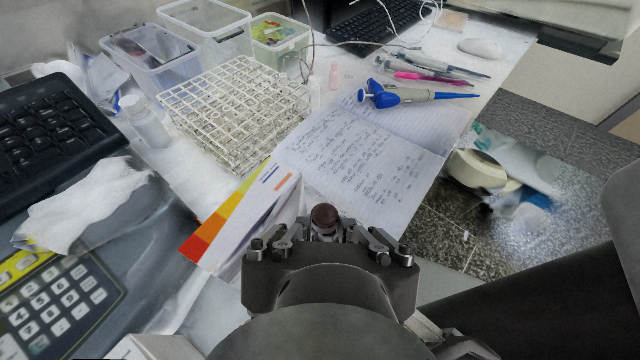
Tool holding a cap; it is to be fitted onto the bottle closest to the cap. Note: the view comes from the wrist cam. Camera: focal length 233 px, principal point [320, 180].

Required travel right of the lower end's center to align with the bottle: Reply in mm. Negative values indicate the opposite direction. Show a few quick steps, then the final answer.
Lower end at [324, 221], bottle at [328, 228]
Gap along the axis ≈ 11.9 mm
Pushed straight on, it lands at [323, 226]
Its miss has a component of 4.7 px left
Scale that way ≈ 0.96 px/mm
Offset = 4.7 / 0.96 = 4.9 mm
Answer: 4.9

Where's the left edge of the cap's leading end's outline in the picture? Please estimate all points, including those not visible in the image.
[310, 219]

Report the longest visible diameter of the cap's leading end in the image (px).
27 px

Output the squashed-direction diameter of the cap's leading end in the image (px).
25 px

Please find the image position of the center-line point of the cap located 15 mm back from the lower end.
[324, 214]

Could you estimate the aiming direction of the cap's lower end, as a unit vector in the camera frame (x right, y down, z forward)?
[-0.02, 0.57, 0.82]

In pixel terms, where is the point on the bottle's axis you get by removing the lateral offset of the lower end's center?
[329, 223]
